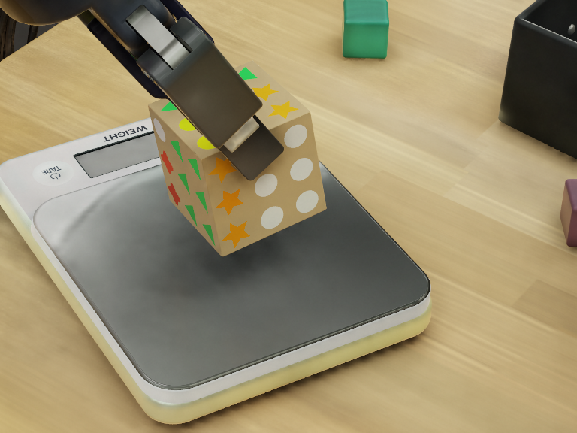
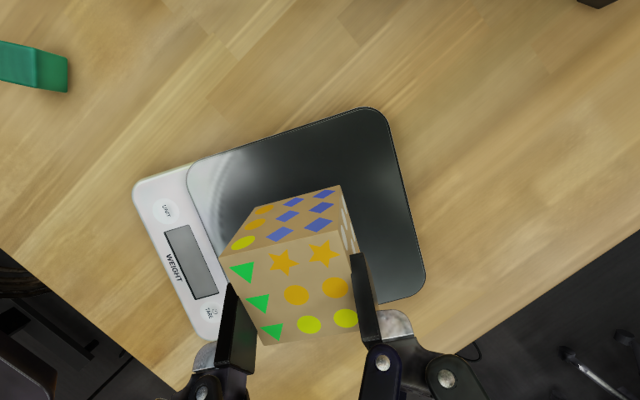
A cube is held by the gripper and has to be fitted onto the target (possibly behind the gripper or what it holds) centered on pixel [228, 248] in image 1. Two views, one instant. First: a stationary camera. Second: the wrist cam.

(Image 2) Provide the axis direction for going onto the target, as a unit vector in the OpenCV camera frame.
[0.02, -0.23, 0.97]

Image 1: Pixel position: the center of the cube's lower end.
[247, 205]

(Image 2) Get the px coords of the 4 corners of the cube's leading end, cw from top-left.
[255, 207], [340, 184], [362, 260], [285, 276]

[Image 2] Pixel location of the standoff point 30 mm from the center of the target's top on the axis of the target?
[307, 248]

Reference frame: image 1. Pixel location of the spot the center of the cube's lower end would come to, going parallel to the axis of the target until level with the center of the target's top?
[246, 249]

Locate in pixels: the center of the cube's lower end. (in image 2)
[310, 234]

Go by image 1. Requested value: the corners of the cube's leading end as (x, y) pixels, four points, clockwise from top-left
[169, 200], [270, 155], [327, 209], [222, 257]

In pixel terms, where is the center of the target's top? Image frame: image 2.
[309, 232]

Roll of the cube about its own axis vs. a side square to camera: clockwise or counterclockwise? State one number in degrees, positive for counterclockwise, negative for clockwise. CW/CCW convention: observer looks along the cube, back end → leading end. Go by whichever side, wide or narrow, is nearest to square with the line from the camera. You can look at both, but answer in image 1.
+21.2

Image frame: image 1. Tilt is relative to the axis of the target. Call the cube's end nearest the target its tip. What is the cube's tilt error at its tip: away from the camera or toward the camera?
The tip is off by 1.8° toward the camera.

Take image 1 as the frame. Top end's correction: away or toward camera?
toward

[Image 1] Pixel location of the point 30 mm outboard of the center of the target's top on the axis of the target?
[228, 199]

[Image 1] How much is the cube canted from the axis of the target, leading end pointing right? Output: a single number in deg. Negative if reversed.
+9.9

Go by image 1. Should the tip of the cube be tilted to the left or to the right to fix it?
The tip should be tilted to the left.

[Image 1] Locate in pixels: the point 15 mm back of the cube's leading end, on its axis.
[242, 179]

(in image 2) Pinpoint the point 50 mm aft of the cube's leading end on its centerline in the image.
[298, 287]

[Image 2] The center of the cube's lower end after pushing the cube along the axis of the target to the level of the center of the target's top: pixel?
[312, 221]

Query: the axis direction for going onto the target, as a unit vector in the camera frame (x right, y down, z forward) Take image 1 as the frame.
[-0.03, 0.78, 0.63]

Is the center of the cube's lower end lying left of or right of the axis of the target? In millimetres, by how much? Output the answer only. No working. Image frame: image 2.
Right, 1 mm
